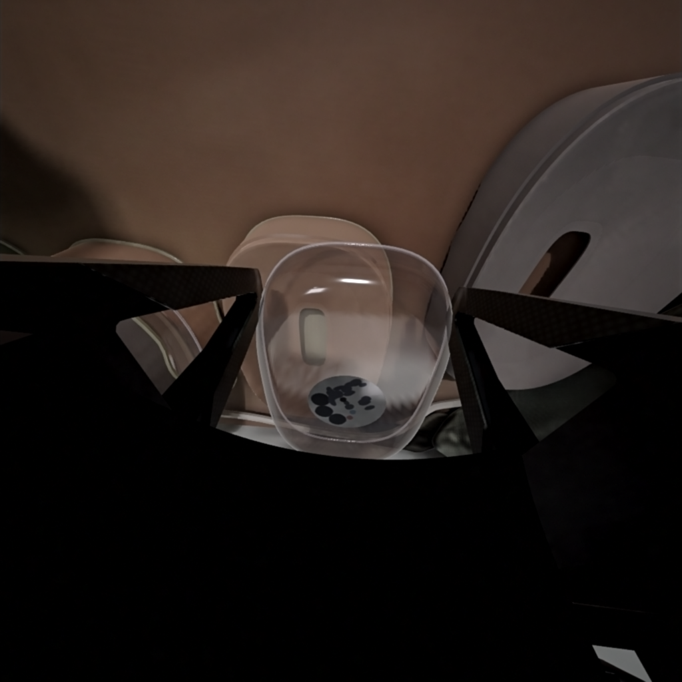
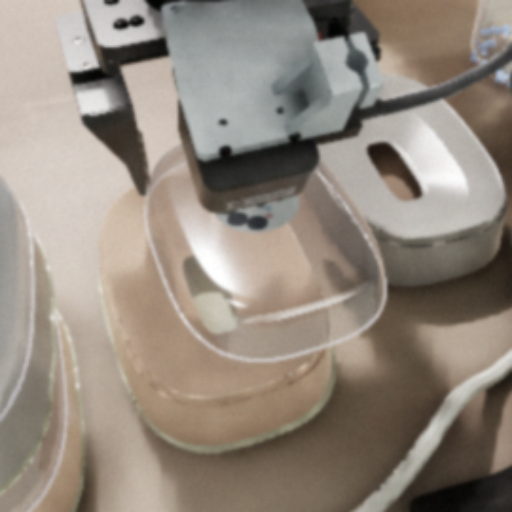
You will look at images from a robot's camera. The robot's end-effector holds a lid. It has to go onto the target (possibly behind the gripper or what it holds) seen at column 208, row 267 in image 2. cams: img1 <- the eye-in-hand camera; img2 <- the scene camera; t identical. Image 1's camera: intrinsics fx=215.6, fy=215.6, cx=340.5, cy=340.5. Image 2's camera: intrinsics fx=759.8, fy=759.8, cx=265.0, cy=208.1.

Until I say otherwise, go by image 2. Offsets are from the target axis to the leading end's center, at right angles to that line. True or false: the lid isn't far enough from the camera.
False

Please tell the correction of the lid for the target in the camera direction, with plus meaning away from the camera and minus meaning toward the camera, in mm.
-7.5 mm

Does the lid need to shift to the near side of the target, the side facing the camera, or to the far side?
near

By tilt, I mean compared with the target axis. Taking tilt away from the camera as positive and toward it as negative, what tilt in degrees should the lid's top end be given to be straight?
-4°

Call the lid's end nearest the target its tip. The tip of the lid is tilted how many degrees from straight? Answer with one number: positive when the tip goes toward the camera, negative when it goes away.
+4°

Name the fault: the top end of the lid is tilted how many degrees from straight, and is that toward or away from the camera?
4 degrees away from the camera

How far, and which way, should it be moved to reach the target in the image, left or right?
23.3 mm left

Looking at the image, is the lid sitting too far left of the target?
No

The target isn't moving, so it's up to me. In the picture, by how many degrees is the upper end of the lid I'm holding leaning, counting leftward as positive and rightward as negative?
2°
